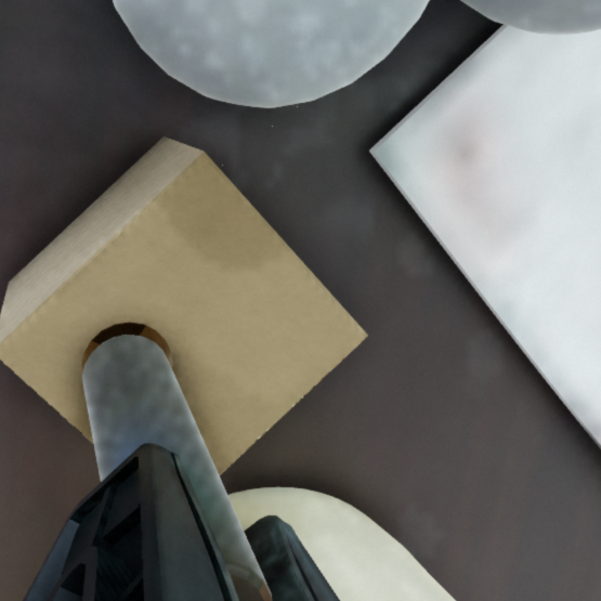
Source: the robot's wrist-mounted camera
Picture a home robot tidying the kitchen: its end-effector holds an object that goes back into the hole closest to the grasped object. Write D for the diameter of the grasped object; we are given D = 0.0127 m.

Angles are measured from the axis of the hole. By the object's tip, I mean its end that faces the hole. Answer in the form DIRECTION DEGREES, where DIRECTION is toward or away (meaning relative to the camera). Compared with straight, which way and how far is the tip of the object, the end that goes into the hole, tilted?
toward 6
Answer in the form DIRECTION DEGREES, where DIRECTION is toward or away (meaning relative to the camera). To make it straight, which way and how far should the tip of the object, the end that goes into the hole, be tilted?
away 6
